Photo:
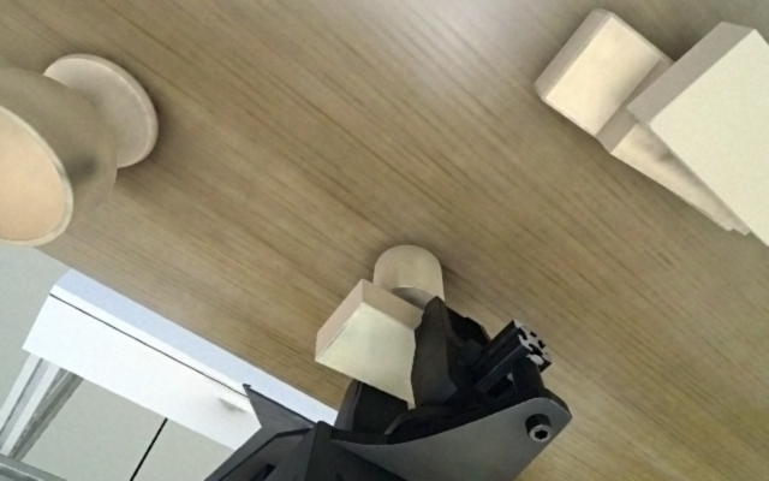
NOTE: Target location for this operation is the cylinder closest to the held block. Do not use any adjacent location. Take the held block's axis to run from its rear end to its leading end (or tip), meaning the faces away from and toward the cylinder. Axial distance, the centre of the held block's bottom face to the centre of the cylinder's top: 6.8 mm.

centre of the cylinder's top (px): [407, 317]
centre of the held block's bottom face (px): [406, 340]
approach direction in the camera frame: [0.05, -0.53, 0.85]
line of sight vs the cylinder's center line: 41°
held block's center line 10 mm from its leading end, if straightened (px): [406, 359]
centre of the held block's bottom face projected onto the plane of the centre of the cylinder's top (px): [407, 327]
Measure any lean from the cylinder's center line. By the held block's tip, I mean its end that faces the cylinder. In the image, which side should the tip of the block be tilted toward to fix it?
Right
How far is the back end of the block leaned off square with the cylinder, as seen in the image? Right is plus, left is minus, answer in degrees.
6°
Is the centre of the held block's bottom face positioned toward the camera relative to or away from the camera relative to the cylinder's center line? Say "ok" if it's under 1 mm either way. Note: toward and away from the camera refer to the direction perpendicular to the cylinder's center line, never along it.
away
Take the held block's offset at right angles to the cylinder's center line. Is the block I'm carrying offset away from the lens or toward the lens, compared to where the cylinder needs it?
It's offset away from the lens.
